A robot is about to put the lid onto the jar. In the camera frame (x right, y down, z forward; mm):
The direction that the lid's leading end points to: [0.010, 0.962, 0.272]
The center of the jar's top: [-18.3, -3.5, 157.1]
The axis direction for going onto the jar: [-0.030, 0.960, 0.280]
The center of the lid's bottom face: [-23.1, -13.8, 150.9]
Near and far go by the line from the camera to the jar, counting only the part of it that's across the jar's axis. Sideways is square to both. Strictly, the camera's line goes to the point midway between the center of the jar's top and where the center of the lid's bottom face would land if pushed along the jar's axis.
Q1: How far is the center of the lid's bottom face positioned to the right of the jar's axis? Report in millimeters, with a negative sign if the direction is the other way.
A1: -5.4

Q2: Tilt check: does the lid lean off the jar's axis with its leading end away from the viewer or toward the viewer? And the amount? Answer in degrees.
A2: 1 degree toward

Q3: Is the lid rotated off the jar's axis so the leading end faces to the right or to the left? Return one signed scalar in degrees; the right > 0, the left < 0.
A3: 2
